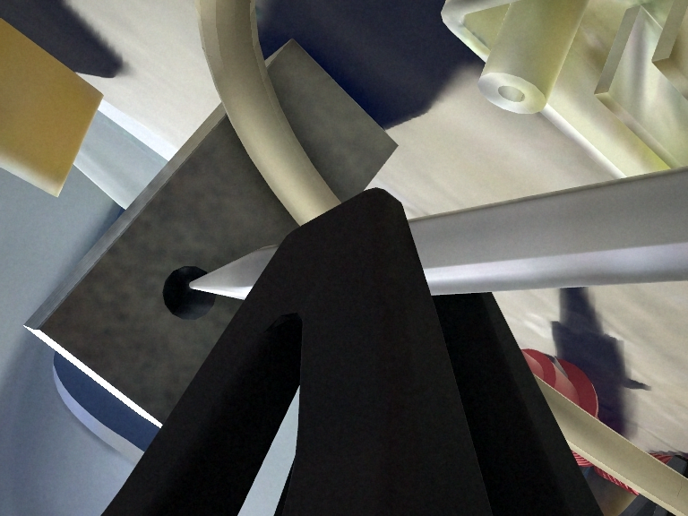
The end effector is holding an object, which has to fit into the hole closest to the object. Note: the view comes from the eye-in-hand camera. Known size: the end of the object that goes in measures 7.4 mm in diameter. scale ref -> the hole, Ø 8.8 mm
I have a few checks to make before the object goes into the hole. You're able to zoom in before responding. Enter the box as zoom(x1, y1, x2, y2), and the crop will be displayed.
zoom(130, 220, 320, 410)
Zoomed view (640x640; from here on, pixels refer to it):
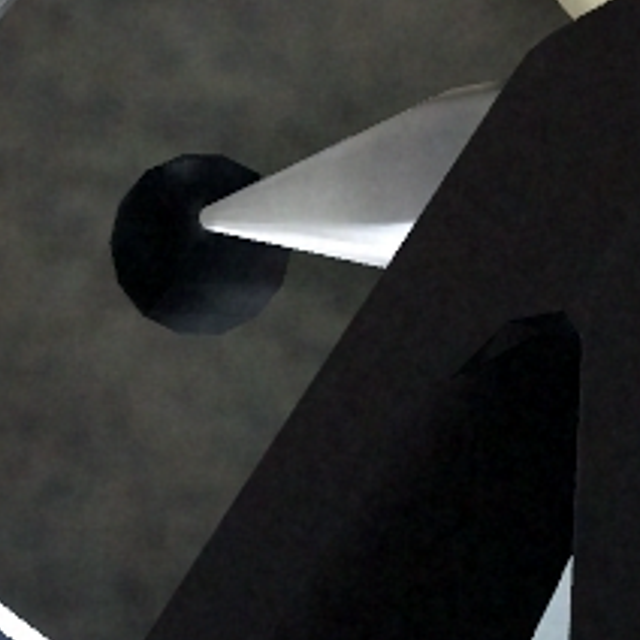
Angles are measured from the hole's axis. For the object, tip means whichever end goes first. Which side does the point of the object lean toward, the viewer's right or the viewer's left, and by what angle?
The viewer's left, 14°
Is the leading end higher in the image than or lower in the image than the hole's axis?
Higher
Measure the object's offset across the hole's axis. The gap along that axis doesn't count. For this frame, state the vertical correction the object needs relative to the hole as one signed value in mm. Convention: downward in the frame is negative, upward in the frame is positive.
-1 mm
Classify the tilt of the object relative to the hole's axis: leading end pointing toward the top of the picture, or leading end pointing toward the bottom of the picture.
Down
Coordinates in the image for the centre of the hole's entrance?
(202, 244)
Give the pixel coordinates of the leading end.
(210, 217)
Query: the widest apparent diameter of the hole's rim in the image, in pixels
184 px
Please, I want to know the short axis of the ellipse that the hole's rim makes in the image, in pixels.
178 px
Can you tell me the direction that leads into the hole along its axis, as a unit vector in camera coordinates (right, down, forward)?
[-0.42, 0.05, 0.91]
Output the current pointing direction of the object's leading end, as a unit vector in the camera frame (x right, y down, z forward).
[-0.63, 0.09, 0.77]
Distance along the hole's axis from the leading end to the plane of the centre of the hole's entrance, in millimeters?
Hard to tell from nearly end-on: about 11 to 25 mm. A side view would settle it.
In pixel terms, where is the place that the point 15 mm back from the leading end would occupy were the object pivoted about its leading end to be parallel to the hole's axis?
(309, 209)
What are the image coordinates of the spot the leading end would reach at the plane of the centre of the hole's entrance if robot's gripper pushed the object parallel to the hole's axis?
(140, 223)
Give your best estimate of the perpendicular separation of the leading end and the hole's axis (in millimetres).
3 mm
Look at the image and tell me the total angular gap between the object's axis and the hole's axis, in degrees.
14 degrees
